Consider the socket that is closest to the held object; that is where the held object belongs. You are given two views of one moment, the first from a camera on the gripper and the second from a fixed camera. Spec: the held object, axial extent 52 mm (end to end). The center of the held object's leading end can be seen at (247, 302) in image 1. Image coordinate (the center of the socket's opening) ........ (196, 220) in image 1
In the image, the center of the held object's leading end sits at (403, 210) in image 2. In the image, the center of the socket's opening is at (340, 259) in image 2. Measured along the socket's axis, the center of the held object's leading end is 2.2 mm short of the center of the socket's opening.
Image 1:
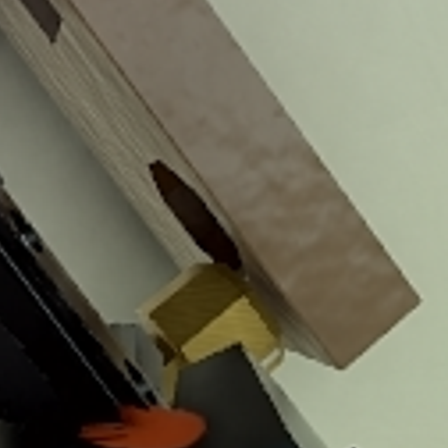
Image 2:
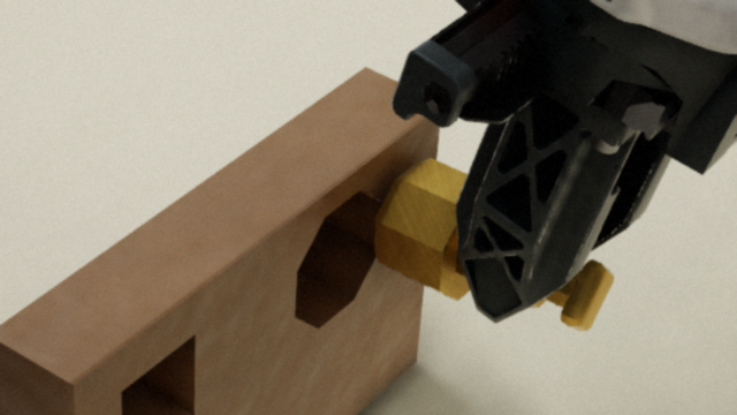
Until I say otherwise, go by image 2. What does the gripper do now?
Move the held object 16.1 mm down in the image and 13.1 mm toward the camera. Then guide it straight in.
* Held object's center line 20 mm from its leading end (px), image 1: (176, 362)
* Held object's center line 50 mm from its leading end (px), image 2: (592, 298)
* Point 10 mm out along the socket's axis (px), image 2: (376, 278)
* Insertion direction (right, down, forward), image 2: [-0.80, -0.40, 0.44]
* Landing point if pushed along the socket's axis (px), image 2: (395, 206)
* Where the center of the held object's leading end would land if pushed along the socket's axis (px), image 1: (255, 296)
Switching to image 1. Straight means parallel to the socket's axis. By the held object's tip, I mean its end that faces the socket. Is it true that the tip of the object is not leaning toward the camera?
Yes
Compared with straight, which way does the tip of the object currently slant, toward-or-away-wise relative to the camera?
Away from the camera
